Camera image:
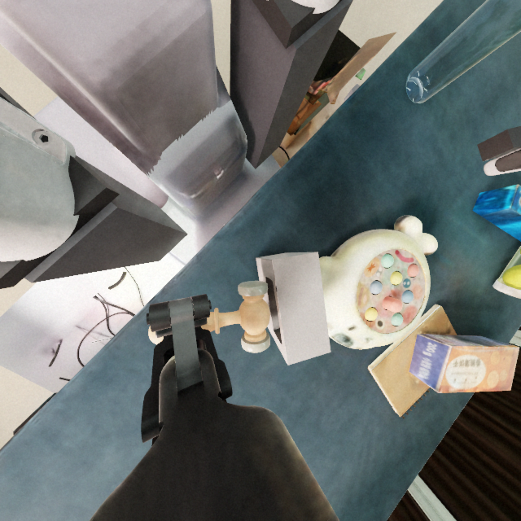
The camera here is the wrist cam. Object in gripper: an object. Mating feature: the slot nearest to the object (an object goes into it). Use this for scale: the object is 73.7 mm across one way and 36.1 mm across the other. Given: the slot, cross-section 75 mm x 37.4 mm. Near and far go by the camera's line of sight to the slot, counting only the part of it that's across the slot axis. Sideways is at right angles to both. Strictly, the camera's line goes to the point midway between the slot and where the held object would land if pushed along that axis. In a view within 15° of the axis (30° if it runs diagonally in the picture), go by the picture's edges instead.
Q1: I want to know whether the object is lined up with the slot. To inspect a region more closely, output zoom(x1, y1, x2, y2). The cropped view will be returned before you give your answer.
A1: zoom(100, 220, 290, 410)
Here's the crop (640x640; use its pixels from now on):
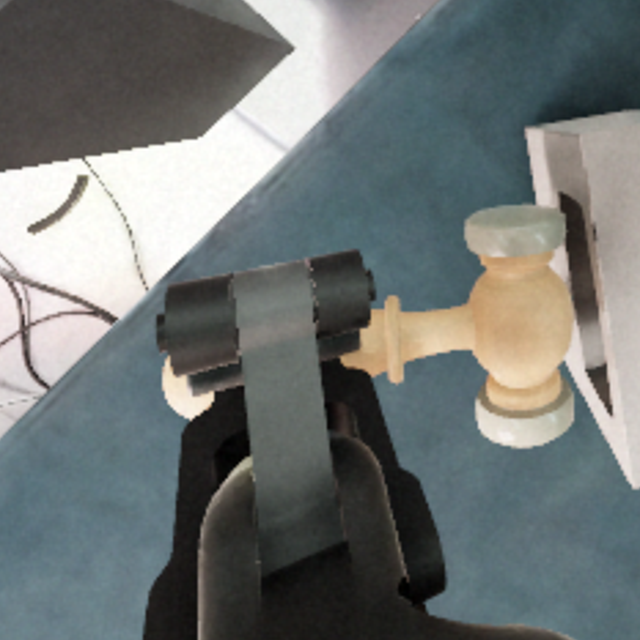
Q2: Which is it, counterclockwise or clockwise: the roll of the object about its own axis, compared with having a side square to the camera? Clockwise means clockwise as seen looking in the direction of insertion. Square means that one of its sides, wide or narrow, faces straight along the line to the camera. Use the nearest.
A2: clockwise
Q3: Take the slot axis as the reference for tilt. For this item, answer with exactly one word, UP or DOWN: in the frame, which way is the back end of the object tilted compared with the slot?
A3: UP
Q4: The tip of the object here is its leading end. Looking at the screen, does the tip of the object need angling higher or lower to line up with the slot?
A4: Higher
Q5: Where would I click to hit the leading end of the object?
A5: (570, 309)
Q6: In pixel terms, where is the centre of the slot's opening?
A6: (583, 298)
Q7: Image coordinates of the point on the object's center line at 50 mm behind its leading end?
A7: (424, 333)
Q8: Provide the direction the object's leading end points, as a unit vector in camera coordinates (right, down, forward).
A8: [0.96, -0.07, 0.27]
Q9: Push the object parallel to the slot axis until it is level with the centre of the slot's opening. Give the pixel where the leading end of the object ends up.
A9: (586, 305)
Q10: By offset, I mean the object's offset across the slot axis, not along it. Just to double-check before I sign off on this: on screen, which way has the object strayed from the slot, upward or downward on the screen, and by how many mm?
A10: Downward, 3 mm
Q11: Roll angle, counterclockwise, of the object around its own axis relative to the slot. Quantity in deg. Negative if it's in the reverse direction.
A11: -1
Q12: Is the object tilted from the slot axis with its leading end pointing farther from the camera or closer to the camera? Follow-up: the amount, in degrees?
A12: farther, 6 deg
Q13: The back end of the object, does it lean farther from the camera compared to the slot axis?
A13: no
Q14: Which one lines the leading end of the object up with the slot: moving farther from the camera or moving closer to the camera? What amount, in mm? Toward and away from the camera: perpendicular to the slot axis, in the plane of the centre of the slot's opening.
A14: Unclear from this view: probably between 6 mm closer and 14 mm farther. I'd look again from closer, or from another side.
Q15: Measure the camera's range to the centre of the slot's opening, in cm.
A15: 19.7 cm
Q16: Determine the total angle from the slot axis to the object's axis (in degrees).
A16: 7 deg
